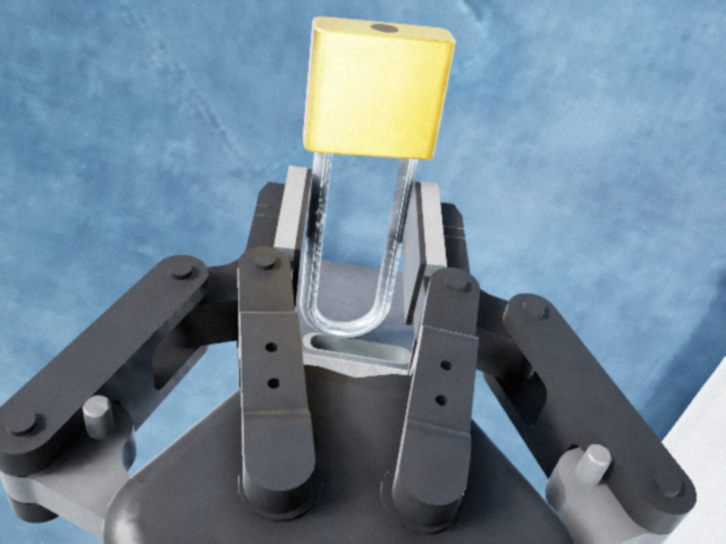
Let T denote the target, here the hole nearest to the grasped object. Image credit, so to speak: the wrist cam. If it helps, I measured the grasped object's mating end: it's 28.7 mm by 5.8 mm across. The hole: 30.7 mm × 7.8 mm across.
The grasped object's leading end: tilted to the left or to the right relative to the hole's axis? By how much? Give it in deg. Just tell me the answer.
right, 0.8 deg

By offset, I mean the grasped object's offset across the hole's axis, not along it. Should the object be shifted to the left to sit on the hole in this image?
No

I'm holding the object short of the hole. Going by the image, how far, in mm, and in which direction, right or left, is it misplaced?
5.8 mm, left

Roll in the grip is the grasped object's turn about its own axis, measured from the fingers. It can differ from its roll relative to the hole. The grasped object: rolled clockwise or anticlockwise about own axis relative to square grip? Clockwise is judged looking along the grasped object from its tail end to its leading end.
anticlockwise

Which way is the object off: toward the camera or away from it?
Away from the camera, 1.8 mm.

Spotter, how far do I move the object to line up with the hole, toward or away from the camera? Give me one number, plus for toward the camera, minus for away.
+1.8 mm

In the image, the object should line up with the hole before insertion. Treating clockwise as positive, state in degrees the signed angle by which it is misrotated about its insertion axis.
-11.4°

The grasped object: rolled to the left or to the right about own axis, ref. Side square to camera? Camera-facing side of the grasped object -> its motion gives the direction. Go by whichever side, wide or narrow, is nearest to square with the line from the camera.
right

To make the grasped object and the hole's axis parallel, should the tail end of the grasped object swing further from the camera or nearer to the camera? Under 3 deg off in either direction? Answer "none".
none

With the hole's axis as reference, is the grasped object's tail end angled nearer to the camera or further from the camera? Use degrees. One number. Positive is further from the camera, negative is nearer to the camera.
0.4
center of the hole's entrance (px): (357, 347)
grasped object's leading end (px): (340, 336)
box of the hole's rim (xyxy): [310, 334, 403, 361]
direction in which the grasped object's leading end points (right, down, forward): [-0.12, 0.83, 0.55]
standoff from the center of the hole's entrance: 2.1 mm
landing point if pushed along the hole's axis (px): (340, 341)
